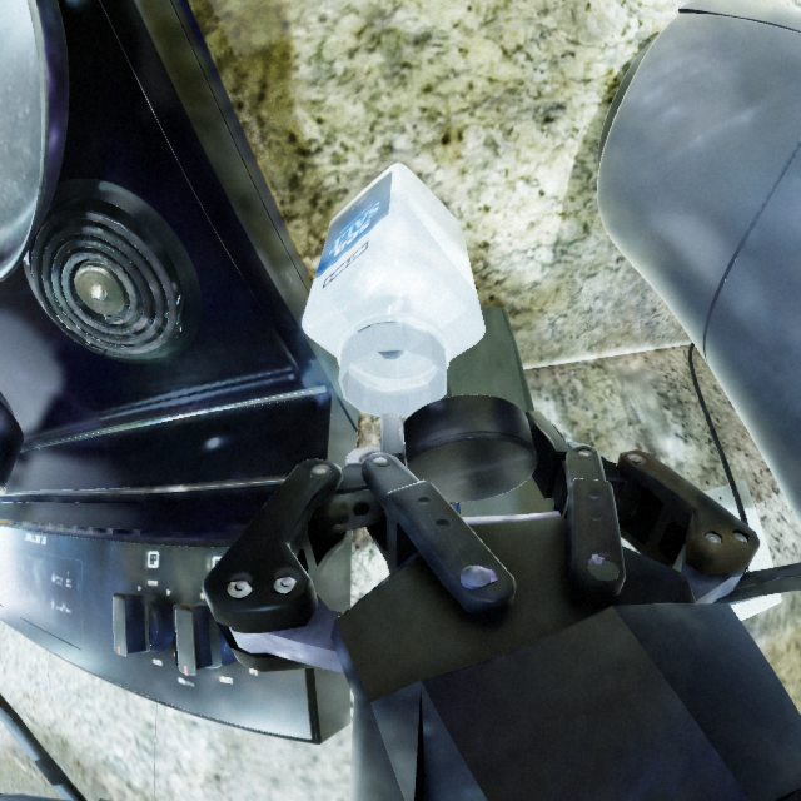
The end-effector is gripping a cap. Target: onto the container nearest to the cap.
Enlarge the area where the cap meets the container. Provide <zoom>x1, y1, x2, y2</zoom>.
<zoom>210, 200, 580, 570</zoom>
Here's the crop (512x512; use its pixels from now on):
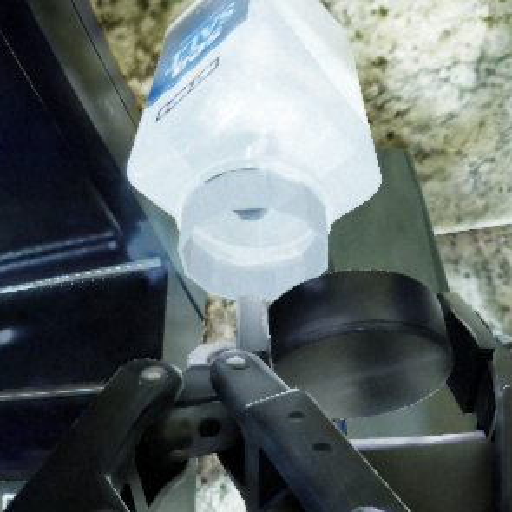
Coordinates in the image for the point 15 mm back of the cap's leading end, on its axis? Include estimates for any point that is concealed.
(357, 369)
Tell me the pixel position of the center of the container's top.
(254, 258)
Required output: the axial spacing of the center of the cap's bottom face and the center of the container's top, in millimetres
25.5 mm
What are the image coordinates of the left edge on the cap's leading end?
(260, 331)
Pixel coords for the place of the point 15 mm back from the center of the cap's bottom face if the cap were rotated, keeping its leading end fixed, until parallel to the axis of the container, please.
(357, 369)
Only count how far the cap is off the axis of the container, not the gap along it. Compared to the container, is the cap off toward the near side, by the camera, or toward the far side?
Toward the far side, 3.8 mm.
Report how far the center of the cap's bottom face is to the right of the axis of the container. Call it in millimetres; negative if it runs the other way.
29.4
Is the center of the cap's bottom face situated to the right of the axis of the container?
Yes
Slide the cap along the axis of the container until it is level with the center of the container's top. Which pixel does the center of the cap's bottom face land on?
(344, 260)
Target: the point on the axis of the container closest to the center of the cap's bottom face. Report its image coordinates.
(253, 324)
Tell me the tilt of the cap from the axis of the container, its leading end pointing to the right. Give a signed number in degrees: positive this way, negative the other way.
0
